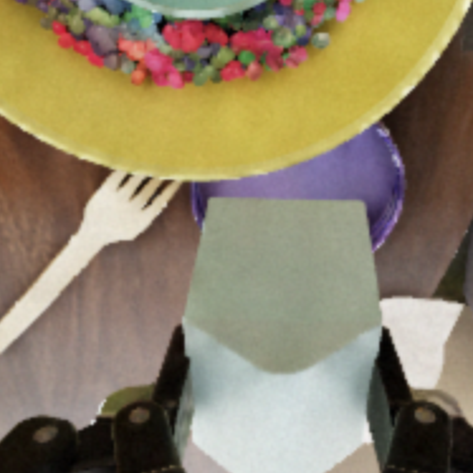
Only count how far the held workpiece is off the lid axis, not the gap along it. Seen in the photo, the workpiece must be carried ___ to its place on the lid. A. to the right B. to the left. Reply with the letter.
A

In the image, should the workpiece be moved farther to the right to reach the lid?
Yes

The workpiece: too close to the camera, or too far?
Too close

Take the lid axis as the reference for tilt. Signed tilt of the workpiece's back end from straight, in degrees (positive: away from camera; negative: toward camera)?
+4°
